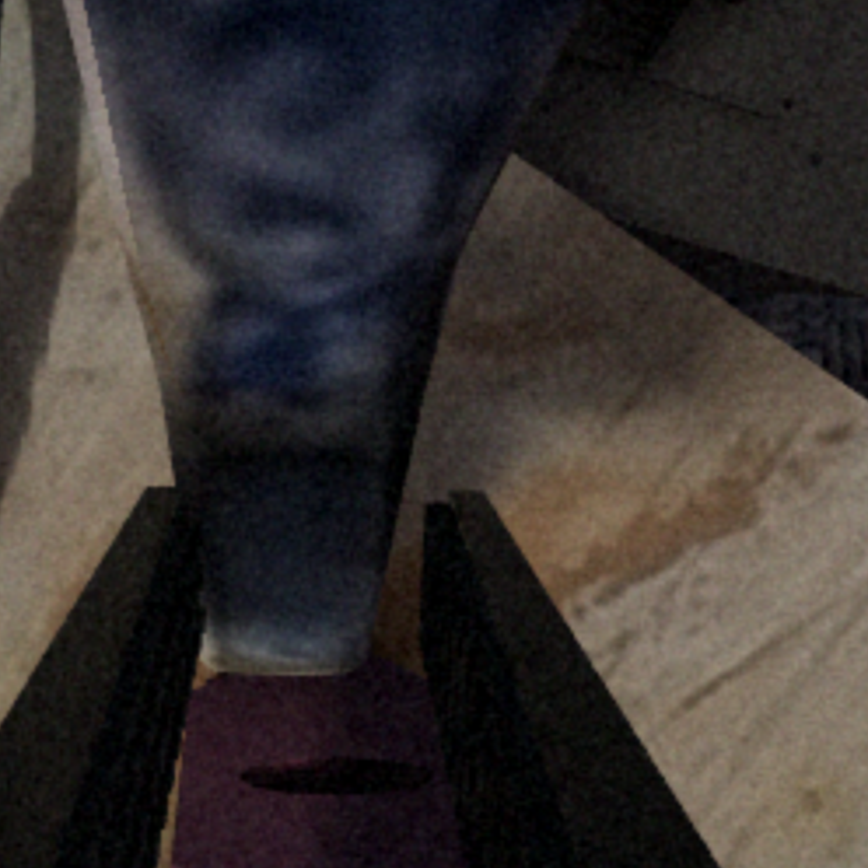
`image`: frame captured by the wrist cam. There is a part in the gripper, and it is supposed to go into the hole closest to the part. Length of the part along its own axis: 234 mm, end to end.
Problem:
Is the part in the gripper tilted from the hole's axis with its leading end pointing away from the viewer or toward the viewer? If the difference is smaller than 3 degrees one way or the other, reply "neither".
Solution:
Away

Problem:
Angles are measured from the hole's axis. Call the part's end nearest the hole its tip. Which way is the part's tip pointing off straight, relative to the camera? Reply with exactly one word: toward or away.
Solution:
away

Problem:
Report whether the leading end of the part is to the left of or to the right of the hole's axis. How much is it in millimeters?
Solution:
Left, 11.6 mm

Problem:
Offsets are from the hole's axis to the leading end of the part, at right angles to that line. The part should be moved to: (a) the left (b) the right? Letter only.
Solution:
b

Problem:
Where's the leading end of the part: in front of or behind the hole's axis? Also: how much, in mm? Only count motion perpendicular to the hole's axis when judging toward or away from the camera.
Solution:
Behind, 10.8 mm

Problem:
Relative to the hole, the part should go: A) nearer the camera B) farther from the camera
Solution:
A

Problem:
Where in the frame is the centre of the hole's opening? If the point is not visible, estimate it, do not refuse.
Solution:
(339, 775)

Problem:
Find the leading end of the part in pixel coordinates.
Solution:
(282, 671)

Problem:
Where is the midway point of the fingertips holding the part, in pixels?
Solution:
(313, 572)

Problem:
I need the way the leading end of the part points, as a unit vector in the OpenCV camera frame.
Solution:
[-0.04, 0.64, 0.77]

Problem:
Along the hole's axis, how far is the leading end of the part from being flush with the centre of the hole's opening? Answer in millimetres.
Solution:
9.0 mm

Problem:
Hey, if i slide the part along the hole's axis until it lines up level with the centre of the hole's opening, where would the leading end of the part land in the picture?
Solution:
(278, 705)

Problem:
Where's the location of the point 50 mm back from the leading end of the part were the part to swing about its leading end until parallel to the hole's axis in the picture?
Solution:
(306, 434)

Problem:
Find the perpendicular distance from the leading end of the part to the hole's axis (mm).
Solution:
15.8 mm
